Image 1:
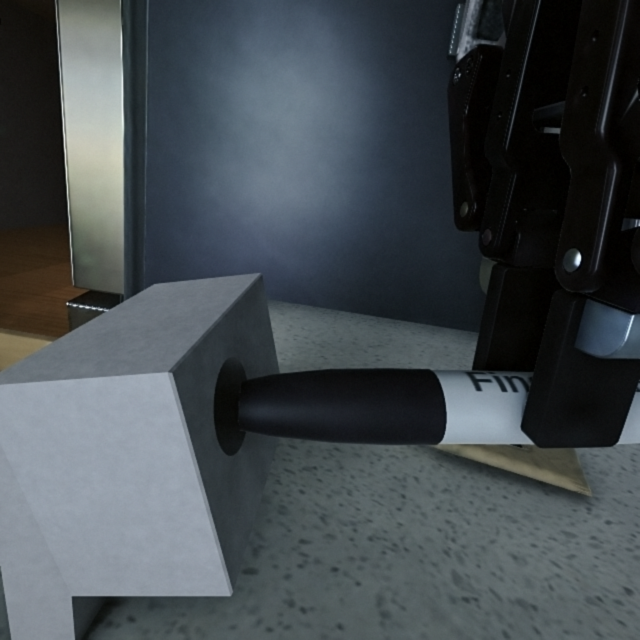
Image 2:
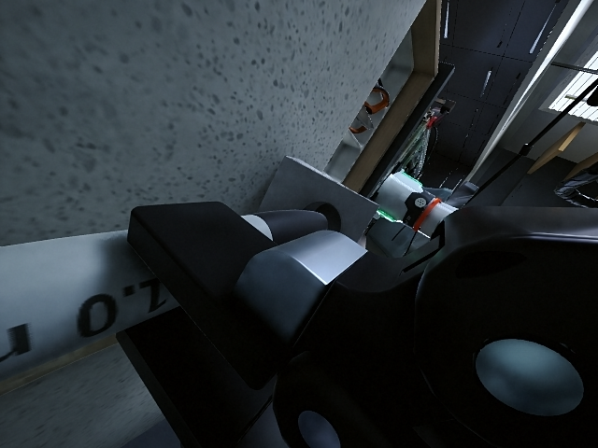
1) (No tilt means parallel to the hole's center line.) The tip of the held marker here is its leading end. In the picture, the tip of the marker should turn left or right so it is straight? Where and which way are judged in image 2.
left
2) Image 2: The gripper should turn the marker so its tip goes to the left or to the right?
So the tip goes to the left.
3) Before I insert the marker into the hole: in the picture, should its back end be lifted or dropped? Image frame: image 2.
Lifted
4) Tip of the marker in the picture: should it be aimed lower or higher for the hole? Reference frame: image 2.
lower
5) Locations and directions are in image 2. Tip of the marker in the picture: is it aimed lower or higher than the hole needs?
higher
